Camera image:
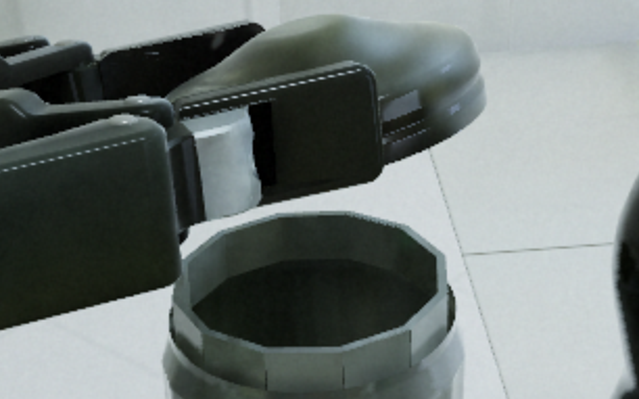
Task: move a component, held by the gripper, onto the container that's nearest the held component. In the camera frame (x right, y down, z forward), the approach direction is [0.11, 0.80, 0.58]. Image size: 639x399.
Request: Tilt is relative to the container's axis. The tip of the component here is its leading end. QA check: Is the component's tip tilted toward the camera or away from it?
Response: The tip is tilted 11° toward the camera.
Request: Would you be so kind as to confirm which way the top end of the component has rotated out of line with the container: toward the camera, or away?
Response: Away
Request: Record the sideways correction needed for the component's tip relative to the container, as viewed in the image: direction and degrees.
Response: Left, 10°
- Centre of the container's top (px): x=308, y=275
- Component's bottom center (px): x=320, y=134
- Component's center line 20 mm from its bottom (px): x=300, y=40
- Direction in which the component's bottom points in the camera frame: [0.27, 0.88, 0.39]
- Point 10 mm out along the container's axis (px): x=307, y=236
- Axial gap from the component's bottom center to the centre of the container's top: 3.5 cm
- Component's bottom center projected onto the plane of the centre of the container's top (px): x=323, y=278
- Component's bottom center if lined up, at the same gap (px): x=304, y=132
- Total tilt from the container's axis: 15°
